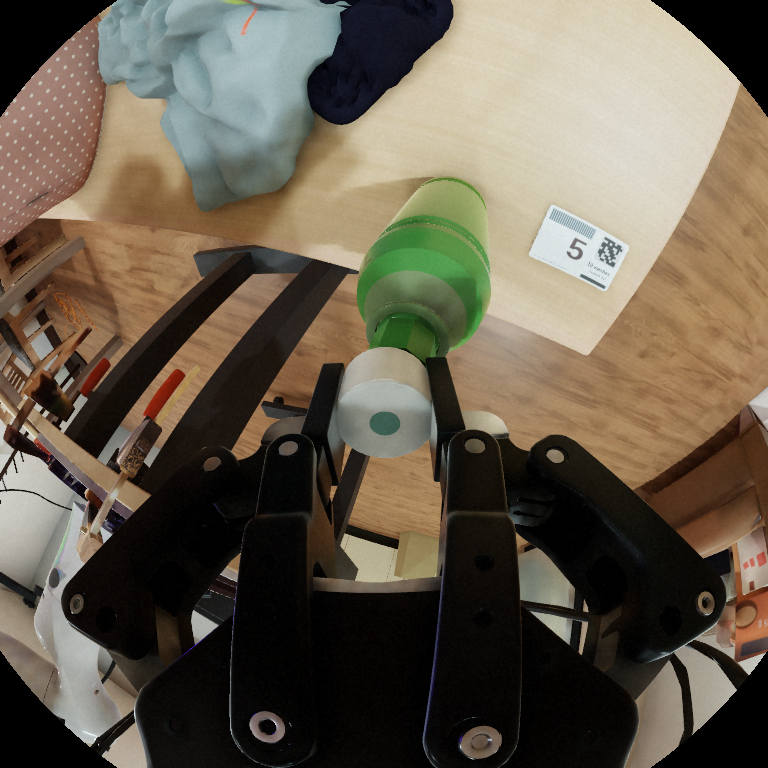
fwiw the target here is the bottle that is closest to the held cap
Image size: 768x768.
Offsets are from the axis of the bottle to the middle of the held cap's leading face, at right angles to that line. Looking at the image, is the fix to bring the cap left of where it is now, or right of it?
The fix is to bring it right.
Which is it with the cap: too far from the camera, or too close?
Too far from the camera, 2.1 mm.
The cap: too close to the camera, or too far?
Too far
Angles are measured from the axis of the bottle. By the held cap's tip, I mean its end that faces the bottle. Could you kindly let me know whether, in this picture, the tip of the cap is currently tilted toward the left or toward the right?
The tip is tilted toward the left.
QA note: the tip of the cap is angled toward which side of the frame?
Left
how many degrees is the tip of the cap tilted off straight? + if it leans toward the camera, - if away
-17°
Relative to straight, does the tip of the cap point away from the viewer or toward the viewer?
away
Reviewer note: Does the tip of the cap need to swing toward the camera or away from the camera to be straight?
The tip needs to swing 17° toward the camera.
